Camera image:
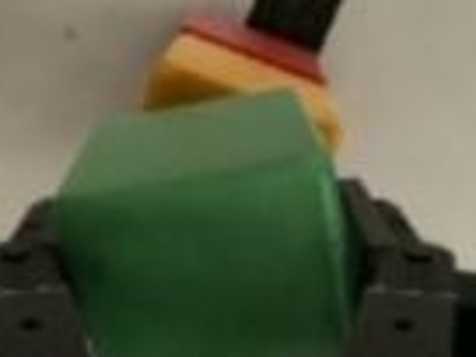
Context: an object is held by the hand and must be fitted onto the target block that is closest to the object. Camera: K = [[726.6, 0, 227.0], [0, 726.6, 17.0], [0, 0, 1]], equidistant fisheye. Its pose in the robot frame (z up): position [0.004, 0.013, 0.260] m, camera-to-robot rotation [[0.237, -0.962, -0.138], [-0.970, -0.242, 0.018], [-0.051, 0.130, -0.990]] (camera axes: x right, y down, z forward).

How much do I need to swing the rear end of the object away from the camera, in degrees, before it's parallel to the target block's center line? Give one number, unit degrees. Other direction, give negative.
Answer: 0

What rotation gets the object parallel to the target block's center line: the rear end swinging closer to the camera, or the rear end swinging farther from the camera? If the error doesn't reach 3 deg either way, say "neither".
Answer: neither

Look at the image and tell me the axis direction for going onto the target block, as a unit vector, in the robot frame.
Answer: [0.00, 0.00, -1.00]

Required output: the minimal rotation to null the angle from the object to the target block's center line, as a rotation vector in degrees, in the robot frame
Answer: [-5, 0, 0]

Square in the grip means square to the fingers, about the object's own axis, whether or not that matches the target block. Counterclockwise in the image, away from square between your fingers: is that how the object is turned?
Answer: Yes

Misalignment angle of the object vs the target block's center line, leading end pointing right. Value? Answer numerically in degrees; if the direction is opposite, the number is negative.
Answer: -5

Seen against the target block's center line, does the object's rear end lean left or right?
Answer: right

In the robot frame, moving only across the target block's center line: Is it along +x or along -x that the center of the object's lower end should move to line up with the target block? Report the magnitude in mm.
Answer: +x, 0.7 mm

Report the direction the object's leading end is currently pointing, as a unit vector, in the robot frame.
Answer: [0.00, 0.08, -1.00]

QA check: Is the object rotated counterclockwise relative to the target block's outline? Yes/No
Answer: Yes

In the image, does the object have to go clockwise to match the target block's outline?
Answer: Yes.
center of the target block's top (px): [216, 186]
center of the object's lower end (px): [212, 199]
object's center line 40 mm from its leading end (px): [214, 285]
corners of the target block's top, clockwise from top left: [158, 61], [346, 134], [270, 297], [95, 231]
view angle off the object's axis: 23 deg
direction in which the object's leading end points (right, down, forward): [-0.03, -0.15, 0.99]
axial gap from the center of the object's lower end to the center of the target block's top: 7.5 mm
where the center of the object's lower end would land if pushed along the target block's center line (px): [214, 188]
